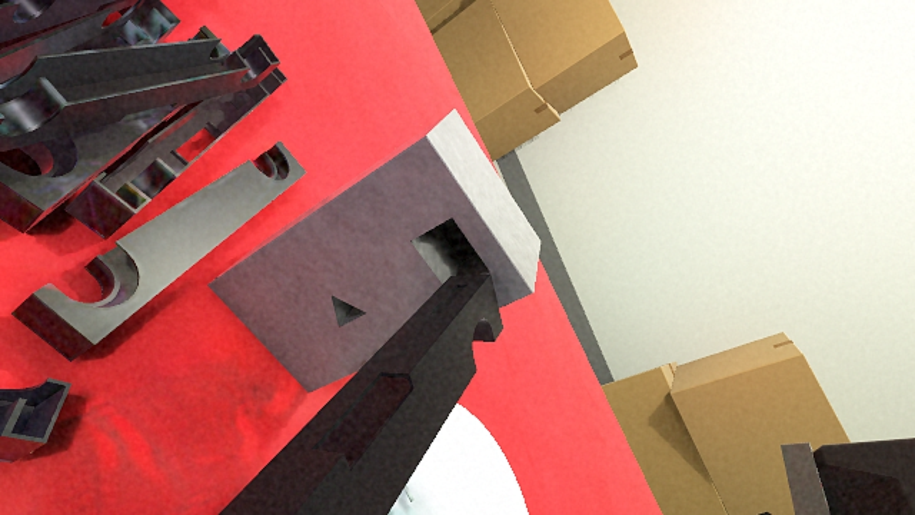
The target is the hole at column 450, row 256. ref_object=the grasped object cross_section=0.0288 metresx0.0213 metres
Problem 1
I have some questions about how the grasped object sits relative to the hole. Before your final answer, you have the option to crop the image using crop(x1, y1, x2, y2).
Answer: crop(290, 90, 670, 470)
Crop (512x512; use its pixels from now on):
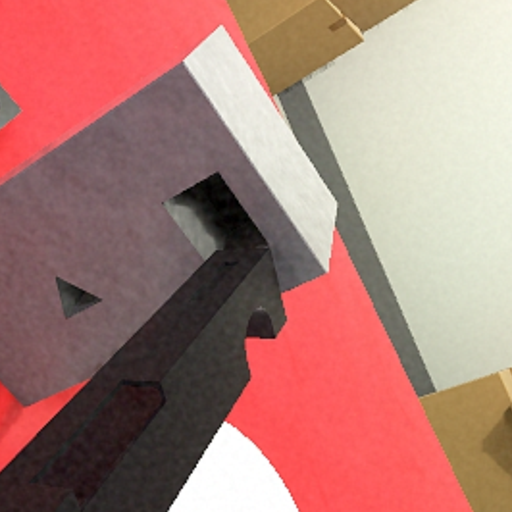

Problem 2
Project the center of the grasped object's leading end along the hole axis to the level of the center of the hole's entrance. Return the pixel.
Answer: (253, 278)

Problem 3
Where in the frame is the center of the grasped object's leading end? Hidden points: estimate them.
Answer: (251, 285)

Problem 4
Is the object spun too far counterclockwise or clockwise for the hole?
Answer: Clockwise

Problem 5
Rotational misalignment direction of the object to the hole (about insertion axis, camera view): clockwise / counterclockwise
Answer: clockwise

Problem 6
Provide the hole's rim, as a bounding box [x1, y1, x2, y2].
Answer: [161, 171, 269, 272]

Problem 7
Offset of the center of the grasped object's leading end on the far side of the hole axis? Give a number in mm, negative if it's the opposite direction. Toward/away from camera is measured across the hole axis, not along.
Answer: 15

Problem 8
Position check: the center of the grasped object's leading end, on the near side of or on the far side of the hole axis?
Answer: Far side

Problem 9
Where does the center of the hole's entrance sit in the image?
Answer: (215, 224)

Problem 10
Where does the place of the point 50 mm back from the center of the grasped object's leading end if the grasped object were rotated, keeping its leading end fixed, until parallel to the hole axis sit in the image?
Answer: (221, 379)

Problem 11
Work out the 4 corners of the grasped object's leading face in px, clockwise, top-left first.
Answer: (215, 250), (270, 247), (287, 320), (234, 320)

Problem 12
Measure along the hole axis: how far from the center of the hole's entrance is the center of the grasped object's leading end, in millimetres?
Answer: 5 mm

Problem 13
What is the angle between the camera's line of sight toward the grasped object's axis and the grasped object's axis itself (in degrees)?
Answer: 36°

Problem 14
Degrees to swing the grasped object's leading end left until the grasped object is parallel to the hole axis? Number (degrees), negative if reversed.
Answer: 12

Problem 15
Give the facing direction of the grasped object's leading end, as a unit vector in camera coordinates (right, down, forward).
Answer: [0.40, -0.39, 0.83]

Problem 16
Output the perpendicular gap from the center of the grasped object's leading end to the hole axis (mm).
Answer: 25 mm
